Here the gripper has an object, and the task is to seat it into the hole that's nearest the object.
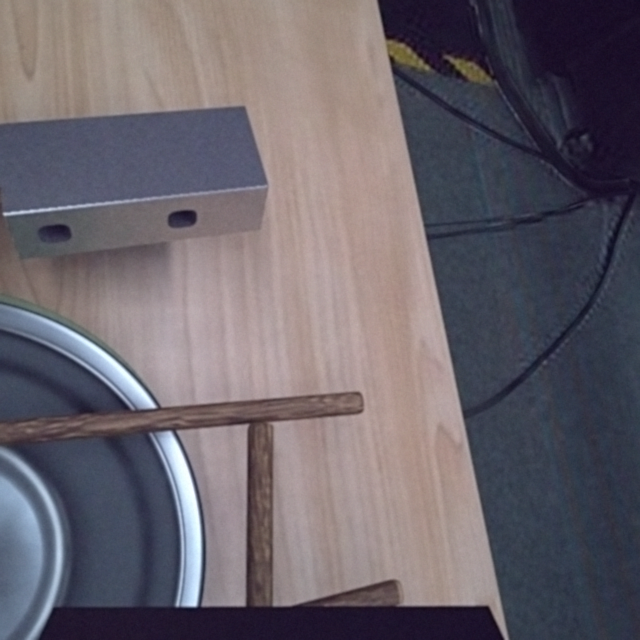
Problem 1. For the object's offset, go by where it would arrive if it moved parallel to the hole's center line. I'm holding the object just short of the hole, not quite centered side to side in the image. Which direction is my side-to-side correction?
Leftward.
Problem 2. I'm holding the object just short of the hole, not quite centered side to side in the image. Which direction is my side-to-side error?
Rightward.
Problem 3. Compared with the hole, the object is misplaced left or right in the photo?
Right
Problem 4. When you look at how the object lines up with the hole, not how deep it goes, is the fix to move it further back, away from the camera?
No
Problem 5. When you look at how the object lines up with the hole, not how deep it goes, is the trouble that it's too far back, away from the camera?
Yes
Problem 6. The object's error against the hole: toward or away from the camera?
Away
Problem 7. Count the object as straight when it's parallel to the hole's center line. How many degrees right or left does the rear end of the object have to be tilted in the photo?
13.5° right.
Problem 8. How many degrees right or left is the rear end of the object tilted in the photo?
13.5° left.
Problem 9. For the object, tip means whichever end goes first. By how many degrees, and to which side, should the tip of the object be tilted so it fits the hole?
13.5° to the left
